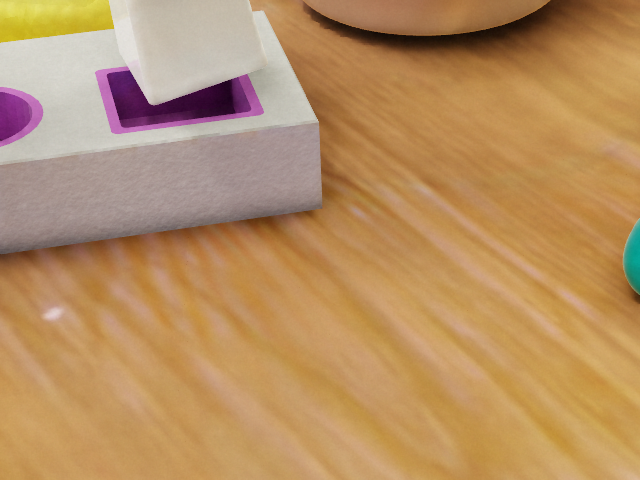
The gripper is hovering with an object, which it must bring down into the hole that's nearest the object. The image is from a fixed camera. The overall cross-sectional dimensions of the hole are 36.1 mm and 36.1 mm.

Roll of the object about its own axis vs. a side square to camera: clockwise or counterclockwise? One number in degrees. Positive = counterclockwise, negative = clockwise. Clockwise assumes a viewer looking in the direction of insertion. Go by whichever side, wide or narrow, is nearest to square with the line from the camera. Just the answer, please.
10

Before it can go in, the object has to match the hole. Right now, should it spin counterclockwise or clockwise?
clockwise

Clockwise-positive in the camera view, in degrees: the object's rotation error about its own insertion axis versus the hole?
-7°

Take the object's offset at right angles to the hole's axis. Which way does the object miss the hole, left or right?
right

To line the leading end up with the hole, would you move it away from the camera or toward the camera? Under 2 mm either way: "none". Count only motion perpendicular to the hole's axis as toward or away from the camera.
Toward

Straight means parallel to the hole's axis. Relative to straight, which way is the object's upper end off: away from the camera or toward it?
Its upper end is off toward the camera.

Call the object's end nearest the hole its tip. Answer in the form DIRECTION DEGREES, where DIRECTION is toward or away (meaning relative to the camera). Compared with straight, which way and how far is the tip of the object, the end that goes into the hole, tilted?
away 5

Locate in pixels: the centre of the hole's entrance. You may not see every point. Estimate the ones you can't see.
(177, 91)

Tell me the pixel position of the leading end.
(193, 59)

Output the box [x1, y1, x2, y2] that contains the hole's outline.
[105, 57, 252, 128]

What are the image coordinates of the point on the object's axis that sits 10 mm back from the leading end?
(185, 29)

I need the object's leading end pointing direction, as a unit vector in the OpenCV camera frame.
[0.18, 0.79, 0.59]

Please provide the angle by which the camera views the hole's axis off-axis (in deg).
64

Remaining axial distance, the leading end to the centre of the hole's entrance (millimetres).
7.6 mm

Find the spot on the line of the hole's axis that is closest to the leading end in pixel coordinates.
(175, 67)

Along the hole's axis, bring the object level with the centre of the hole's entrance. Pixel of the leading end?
(195, 84)

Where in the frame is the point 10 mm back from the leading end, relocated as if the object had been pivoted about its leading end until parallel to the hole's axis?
(190, 27)
